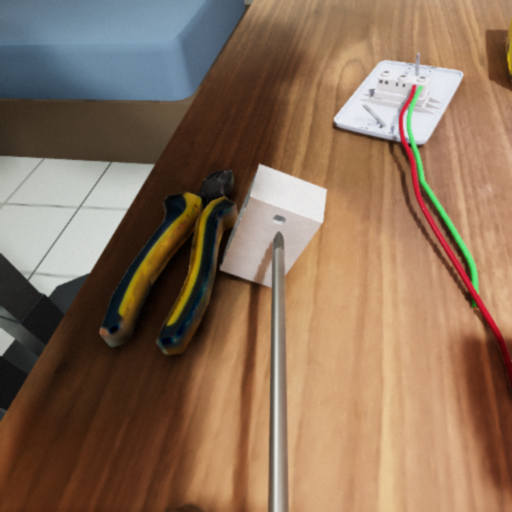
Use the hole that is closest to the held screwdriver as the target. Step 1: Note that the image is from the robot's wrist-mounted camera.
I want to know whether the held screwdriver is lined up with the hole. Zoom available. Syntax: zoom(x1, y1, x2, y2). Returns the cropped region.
zoom(240, 190, 340, 290)
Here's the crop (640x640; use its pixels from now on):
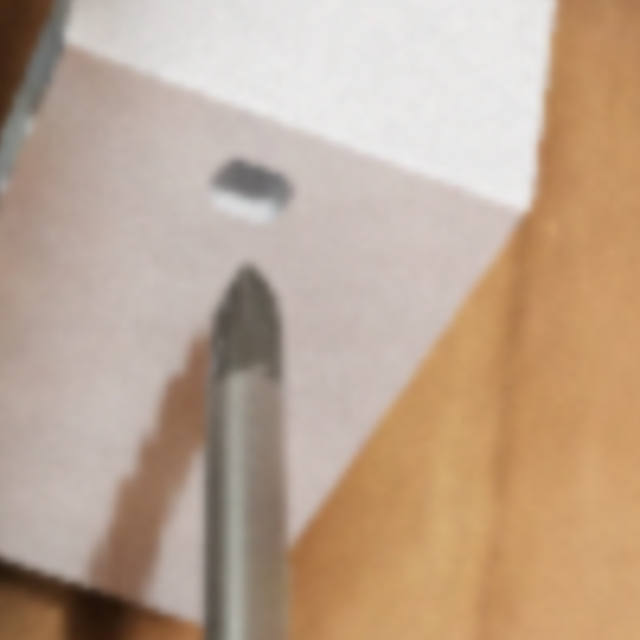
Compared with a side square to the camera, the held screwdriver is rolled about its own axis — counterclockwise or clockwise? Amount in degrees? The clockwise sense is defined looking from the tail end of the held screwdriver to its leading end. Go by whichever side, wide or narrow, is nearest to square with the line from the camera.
Unclear from this view: probably between 36° clockwise and 4° clockwise. A closer look or another angle would help.
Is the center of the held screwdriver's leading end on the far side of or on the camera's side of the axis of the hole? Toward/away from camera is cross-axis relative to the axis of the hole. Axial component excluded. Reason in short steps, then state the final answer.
Leading end at (246, 266), hole at (249, 192)
Gap along the axis ≈ 3.1 mm
Pushed straight in, it lands at (252, 238)
Its miss has a component of 44.9 px away from the camera
Scale that way ≈ 8.71 px/mm
Offset = 44.9 / 8.71 = 5.2 mm
Answer: far side
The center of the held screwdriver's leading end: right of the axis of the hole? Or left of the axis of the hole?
right
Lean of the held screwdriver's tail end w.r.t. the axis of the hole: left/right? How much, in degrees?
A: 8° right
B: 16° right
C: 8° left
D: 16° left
A
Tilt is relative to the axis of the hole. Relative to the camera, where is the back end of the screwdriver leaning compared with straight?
Toward the camera
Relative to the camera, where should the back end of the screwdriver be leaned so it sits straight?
Away from the camera
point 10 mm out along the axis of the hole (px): (229, 287)
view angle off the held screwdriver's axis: 41°
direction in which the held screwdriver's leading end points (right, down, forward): [0.04, -0.71, 0.71]
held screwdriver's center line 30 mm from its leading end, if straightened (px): (181, 577)
